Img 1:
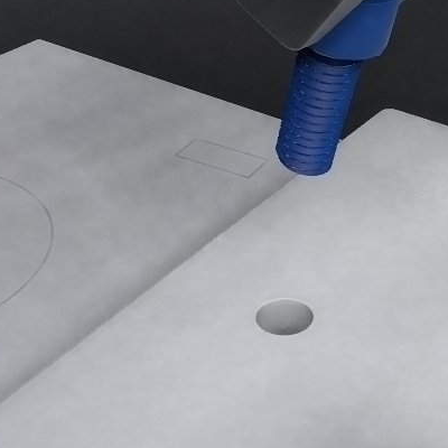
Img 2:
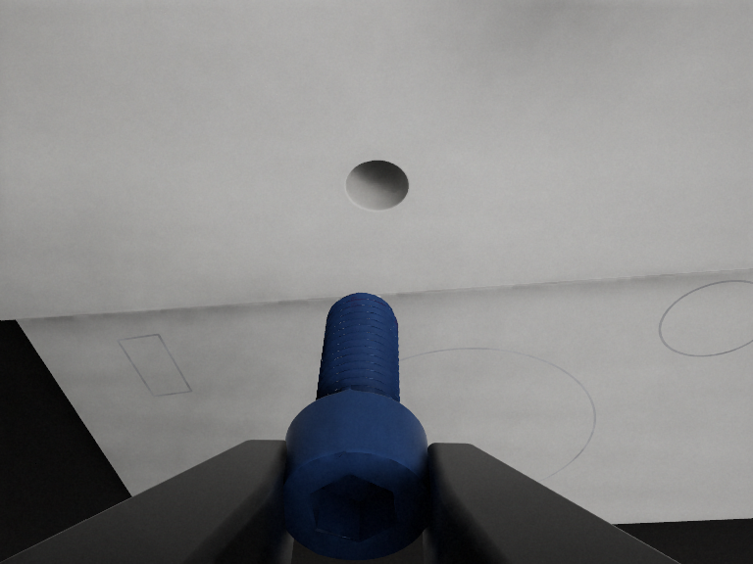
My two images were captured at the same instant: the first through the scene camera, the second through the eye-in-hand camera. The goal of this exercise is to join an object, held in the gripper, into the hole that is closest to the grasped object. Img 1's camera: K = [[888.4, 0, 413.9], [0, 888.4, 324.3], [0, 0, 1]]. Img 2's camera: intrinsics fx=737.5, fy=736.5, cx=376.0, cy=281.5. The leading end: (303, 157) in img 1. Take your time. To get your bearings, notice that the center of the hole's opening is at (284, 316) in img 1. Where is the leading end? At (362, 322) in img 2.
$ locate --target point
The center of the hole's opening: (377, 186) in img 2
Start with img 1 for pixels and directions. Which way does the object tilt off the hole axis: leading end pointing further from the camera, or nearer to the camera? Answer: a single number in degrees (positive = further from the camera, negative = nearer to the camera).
10

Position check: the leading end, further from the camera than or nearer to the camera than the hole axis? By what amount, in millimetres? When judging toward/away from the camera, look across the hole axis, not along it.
0.6 mm nearer

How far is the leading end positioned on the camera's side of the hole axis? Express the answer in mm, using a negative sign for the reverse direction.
0.6

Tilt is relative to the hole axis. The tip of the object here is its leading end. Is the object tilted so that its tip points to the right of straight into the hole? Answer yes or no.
no

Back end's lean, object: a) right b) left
a
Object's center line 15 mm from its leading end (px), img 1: (326, 66)
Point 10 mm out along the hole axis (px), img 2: (376, 231)
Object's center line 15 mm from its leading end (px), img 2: (359, 407)
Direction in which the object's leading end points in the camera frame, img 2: [0.00, -0.50, 0.86]
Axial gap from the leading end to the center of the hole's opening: 29.4 mm
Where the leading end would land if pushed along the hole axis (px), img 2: (366, 171)
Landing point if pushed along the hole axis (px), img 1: (304, 318)

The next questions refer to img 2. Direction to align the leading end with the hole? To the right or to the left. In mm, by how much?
1.6 mm right
